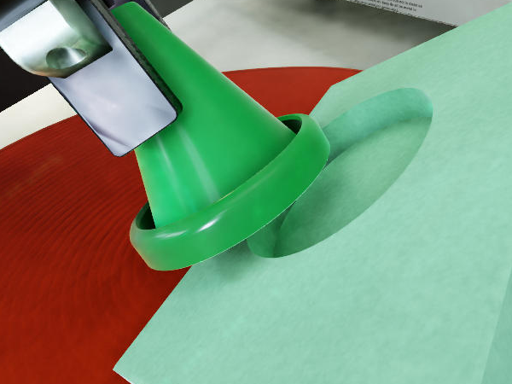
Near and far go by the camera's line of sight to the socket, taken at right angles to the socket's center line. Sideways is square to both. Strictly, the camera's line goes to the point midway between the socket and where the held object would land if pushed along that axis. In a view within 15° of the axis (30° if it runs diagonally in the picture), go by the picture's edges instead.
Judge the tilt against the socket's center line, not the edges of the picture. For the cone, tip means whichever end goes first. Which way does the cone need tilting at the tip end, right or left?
Right

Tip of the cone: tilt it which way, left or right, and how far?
10° to the right

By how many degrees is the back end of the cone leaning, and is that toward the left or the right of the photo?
10°, toward the right.

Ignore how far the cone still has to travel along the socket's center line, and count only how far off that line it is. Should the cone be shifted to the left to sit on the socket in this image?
No

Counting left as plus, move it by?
-29 mm

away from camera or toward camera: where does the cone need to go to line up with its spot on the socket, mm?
toward camera, 16 mm

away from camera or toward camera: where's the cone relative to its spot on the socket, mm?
away from camera, 16 mm
